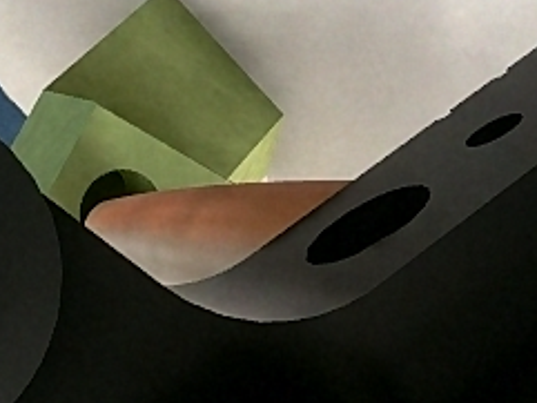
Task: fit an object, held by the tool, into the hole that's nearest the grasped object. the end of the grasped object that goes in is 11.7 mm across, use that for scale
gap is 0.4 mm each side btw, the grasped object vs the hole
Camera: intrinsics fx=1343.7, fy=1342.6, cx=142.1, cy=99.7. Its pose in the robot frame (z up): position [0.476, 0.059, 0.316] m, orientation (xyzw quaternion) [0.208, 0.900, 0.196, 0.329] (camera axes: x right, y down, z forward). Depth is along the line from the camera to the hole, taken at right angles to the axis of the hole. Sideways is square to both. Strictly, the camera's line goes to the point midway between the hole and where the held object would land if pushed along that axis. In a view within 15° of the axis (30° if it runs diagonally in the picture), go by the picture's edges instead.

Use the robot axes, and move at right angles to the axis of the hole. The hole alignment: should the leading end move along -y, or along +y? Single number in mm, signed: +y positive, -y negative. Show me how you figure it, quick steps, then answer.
Move down in the image ≈ -3.2 mm, along [0.47, 0.49, 0.73]
Move farther from the camera ≈ 0.8 mm, along [-0.27, 0.87, -0.41]
y: -3.2 × 0.49 + 0.8 × 0.87 = -0.9 mm
Final answer: -0.9
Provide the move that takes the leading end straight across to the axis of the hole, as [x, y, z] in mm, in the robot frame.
[-1.7, -0.9, -2.6]
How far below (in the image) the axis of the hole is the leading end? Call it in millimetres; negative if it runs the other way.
3.2
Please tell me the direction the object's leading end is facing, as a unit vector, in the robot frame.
[0.88, 0.08, -0.47]
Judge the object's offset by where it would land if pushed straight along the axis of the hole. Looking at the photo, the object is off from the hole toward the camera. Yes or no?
Yes
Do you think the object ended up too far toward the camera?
Yes
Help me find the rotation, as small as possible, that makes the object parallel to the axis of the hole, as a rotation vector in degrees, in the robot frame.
[-2, 5, -4]
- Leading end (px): [111, 231]
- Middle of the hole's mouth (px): [121, 212]
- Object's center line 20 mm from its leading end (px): [159, 238]
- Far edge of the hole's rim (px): [157, 230]
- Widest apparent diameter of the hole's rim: 86 px
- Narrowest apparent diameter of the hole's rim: 81 px
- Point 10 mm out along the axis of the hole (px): [142, 222]
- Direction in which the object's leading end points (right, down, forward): [-0.33, 0.05, 0.94]
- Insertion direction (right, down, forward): [-0.31, -0.06, 0.95]
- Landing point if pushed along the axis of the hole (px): [106, 229]
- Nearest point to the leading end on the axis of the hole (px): [126, 214]
